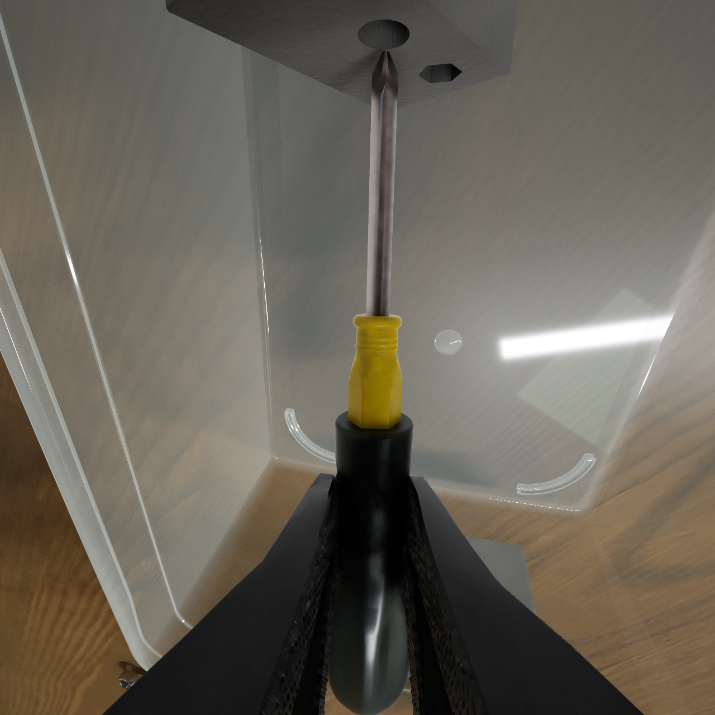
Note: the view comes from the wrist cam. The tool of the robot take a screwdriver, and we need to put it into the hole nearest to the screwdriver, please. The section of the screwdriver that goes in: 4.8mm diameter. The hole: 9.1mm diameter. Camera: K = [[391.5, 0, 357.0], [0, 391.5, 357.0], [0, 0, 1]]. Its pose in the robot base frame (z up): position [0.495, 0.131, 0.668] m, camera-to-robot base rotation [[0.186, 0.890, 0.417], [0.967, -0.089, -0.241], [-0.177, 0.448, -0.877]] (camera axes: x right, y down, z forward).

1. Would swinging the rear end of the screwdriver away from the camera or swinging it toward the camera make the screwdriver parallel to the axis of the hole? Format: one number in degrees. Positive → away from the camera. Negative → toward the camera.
+1.0
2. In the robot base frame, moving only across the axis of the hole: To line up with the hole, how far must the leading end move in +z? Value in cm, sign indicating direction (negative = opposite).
+0.3
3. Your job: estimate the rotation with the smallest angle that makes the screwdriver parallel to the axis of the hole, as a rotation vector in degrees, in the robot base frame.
[0, 1, 0]
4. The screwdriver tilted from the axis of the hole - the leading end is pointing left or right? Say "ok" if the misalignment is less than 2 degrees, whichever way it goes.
ok
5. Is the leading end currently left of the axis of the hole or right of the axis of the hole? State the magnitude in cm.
right, 0.1 cm
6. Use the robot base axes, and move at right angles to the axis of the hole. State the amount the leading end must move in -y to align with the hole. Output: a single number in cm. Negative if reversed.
0.0
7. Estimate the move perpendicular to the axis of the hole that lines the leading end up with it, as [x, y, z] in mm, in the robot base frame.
[-0.7, 0.0, 2.7]
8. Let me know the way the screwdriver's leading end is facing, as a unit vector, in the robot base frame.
[-0.95, 0.16, -0.26]
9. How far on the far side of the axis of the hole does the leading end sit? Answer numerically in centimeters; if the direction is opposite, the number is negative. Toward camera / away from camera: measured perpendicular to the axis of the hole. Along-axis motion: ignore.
+0.3
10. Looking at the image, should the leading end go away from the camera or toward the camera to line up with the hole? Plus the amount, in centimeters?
toward, 0.3 cm
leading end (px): (385, 51)
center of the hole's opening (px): (383, 35)
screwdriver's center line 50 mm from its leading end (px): (377, 323)
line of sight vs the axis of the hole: 63.7 degrees
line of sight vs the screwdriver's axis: 64.1 degrees
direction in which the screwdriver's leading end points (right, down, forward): [0.02, -0.98, -0.21]
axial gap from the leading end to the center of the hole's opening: 0.1 cm
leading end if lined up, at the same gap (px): (383, 43)
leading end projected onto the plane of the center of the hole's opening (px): (386, 43)
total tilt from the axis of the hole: 1.0 degrees
